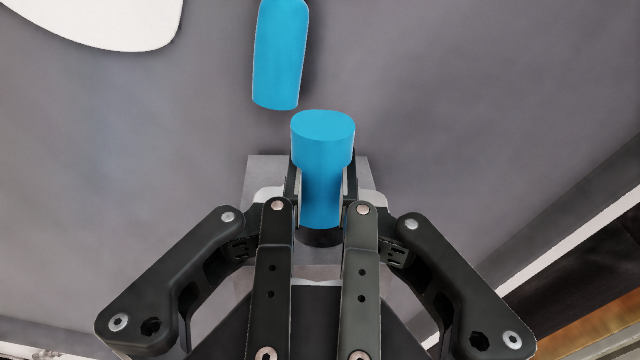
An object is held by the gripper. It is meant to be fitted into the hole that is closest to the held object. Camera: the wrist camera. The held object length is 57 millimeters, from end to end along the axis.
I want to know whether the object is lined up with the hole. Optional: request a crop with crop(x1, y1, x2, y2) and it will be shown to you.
crop(220, 50, 450, 280)
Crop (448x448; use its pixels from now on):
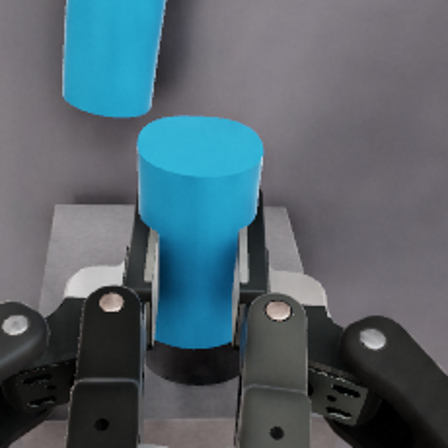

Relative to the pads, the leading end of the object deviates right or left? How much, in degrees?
Left, 1°

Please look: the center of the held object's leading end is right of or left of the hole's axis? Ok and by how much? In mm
Left, 2.0 mm

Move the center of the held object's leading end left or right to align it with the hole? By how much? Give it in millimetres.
Right, 2.0 mm

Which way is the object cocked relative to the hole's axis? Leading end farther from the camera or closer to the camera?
Farther

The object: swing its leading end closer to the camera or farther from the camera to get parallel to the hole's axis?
Closer

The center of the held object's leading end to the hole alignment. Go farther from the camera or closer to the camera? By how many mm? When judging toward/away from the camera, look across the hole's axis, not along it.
Closer, 3.2 mm

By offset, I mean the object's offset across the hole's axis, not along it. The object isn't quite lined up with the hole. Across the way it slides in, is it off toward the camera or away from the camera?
away

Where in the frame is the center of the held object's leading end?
[192, 314]

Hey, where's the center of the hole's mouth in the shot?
[196, 351]

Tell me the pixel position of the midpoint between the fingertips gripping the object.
[199, 212]

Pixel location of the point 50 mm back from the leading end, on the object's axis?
[205, 171]

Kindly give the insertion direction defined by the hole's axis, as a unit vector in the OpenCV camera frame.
[-0.06, 0.76, 0.64]

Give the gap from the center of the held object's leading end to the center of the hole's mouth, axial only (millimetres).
11.6 mm

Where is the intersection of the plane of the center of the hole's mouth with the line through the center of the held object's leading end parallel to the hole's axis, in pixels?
[190, 342]

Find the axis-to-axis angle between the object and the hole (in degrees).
4°

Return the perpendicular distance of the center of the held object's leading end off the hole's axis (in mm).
3.7 mm
